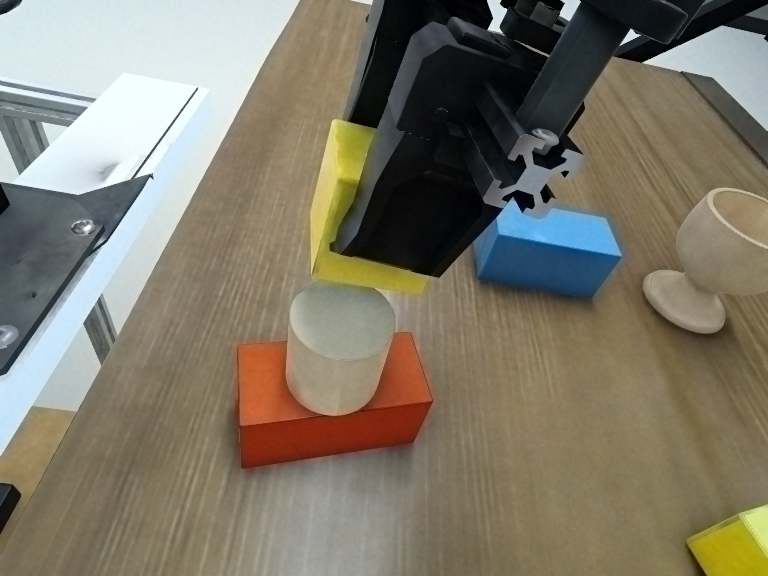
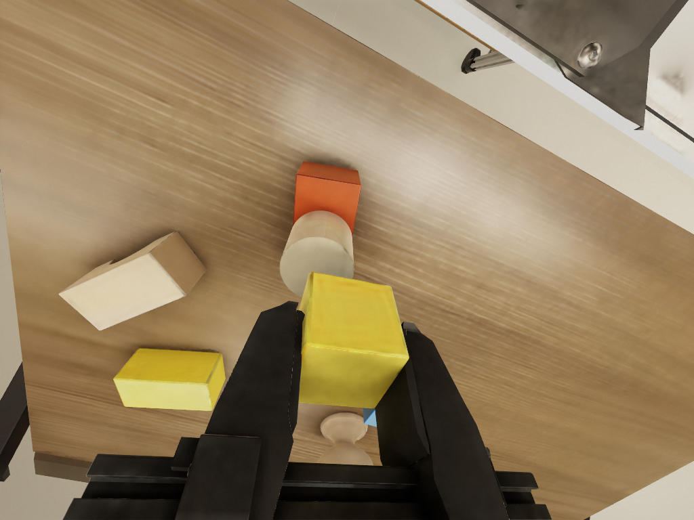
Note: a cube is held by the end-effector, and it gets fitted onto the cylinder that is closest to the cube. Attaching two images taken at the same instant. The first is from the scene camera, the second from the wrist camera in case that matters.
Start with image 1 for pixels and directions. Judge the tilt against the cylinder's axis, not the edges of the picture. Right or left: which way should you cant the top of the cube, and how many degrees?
Left, 6 degrees
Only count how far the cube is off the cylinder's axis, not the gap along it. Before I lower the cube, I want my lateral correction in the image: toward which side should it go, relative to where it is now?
The left.
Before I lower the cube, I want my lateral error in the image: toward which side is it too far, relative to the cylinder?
The right.
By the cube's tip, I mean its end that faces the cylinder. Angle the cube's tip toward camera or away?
away
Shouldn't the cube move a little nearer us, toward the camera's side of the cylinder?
Yes
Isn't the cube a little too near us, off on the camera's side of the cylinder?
No
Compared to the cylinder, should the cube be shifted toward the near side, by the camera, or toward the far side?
Toward the near side, 11.5 mm.
